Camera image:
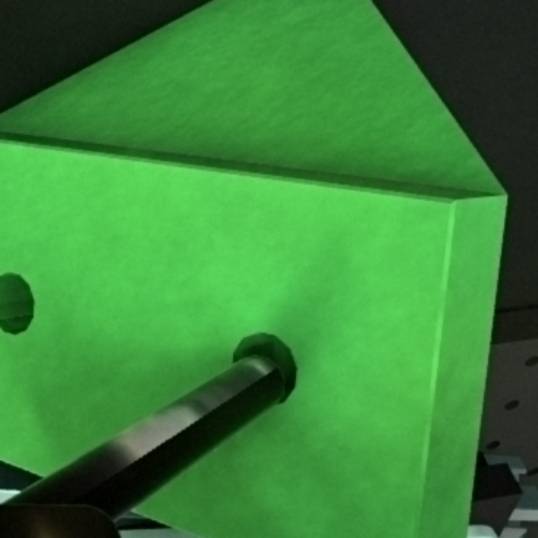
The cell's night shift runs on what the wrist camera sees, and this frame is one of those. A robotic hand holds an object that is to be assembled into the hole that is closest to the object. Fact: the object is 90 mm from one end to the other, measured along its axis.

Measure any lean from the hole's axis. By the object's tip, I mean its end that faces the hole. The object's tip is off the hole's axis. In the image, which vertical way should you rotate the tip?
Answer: Down
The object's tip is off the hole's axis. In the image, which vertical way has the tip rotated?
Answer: Up
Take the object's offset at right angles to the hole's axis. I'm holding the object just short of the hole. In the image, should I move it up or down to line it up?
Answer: up
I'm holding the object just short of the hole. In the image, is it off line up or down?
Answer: down
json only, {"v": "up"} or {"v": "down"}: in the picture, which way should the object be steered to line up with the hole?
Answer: {"v": "up"}
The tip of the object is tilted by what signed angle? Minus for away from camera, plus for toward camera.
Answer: -4°
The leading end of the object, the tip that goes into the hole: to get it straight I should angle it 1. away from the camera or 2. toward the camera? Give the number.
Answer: 2
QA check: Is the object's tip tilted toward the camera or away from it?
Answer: The tip is tilted 4° away from the camera.
